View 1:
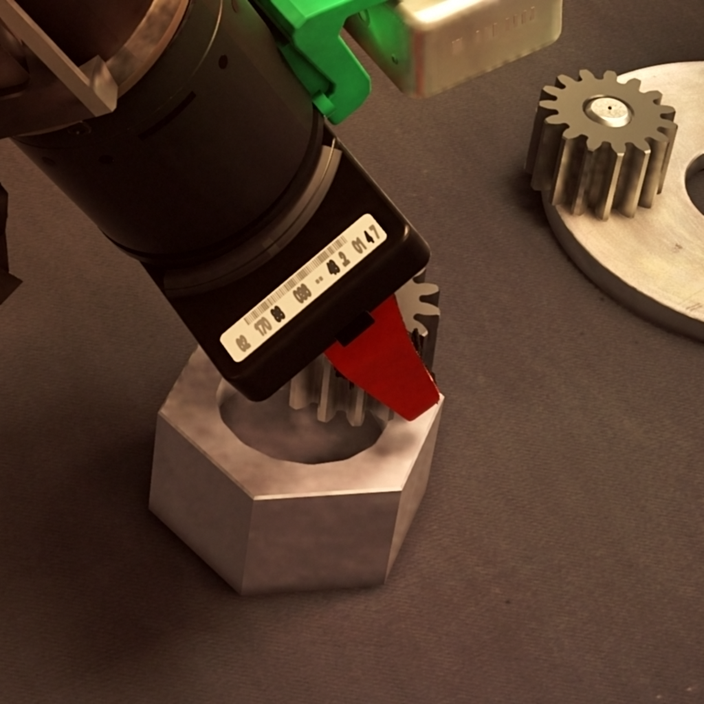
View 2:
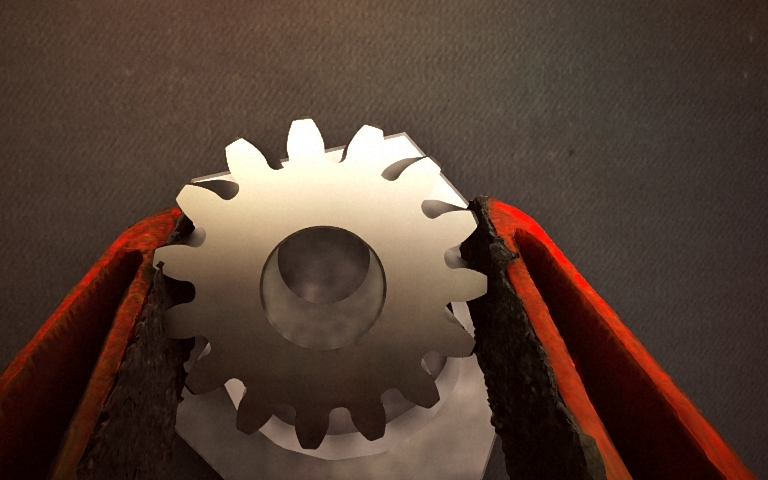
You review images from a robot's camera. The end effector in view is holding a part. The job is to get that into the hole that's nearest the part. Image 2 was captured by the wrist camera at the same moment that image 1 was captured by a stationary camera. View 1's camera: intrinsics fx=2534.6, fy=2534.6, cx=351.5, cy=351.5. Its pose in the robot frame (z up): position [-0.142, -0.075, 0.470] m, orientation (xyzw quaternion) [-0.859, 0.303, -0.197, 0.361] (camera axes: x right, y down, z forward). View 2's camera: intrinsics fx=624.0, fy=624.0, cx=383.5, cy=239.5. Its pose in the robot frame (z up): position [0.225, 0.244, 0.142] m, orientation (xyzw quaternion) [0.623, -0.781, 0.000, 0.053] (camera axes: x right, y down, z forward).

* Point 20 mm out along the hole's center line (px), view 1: (311, 344)
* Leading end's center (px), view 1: (348, 367)
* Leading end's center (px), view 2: (324, 258)
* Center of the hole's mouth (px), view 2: (341, 336)
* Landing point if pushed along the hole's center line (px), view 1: (346, 381)
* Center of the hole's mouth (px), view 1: (303, 403)
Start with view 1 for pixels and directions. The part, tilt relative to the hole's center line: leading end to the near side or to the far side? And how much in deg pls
2 degrees to the far side
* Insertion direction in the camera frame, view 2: [-0.08, -0.07, 0.99]
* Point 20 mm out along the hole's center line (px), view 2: (343, 367)
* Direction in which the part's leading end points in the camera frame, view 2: [-0.09, -0.12, 0.99]
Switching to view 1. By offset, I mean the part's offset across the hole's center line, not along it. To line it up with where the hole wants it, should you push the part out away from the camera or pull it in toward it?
Pull in
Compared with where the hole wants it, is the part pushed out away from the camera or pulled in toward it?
Pushed out
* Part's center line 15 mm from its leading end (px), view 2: (323, 274)
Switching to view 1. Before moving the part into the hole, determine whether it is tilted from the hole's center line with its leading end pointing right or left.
Right
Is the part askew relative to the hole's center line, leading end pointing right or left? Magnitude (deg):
2 degrees right
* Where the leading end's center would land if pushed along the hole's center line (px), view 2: (324, 255)
